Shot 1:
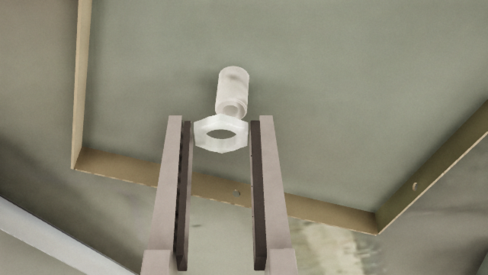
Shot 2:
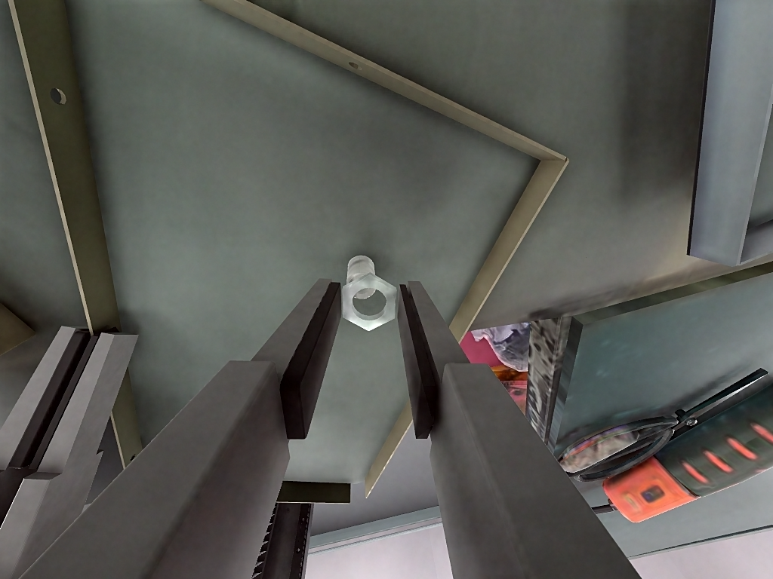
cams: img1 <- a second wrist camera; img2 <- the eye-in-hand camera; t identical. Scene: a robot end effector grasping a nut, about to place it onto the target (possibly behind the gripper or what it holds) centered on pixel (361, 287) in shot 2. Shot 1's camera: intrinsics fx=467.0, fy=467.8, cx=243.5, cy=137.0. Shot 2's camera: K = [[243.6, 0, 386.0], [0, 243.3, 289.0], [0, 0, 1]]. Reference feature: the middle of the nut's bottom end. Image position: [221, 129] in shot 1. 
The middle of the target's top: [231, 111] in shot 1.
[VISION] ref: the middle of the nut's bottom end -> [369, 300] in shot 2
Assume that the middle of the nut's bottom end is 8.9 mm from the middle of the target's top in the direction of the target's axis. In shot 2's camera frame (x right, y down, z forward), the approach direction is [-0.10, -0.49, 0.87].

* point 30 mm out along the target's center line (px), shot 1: [224, 182]
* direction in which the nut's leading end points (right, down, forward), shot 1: [-0.01, -0.84, 0.54]
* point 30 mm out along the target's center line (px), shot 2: [362, 343]
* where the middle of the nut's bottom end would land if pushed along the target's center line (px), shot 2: [368, 287]
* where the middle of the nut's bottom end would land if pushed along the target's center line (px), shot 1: [223, 110]

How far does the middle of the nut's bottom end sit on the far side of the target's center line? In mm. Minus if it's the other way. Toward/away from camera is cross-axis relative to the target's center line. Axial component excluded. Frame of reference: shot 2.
0.3

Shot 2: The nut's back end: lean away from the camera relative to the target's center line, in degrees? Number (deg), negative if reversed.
-10

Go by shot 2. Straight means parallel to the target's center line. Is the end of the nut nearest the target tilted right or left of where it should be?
right

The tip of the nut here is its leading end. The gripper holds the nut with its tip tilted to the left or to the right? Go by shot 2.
The tip is tilted to the right.
